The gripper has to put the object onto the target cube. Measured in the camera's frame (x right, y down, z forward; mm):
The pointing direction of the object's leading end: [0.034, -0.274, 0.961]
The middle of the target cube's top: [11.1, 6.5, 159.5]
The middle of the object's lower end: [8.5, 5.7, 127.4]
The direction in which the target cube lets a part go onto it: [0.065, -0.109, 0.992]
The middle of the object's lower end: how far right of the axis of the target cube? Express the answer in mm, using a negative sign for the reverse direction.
-0.5

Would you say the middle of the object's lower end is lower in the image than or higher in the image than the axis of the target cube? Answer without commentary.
higher

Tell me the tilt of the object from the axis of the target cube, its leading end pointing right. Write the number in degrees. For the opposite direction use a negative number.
-2

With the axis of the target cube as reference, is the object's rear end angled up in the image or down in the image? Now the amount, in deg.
down, 10 degrees
